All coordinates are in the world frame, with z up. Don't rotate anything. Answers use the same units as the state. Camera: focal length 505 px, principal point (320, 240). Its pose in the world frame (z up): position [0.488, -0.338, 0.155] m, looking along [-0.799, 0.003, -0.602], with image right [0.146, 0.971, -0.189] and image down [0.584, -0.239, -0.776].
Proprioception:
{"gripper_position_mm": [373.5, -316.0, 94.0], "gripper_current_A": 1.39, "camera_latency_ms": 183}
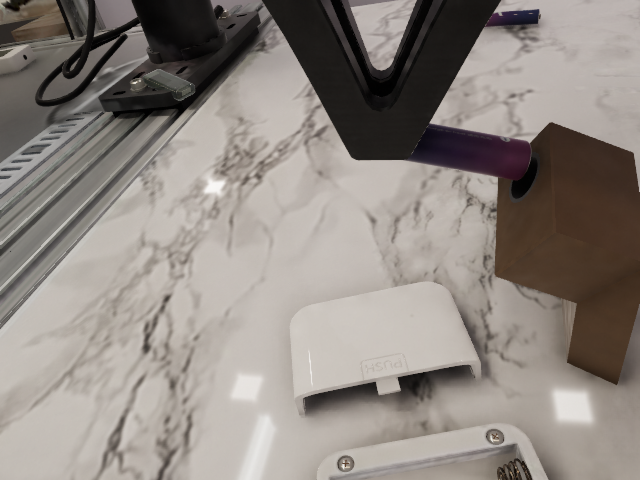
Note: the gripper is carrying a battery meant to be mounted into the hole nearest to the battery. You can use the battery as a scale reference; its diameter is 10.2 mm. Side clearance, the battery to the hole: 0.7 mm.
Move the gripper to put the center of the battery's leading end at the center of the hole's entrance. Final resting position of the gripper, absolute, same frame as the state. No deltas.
[372.6, -315.2, 88.3]

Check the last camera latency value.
183 ms
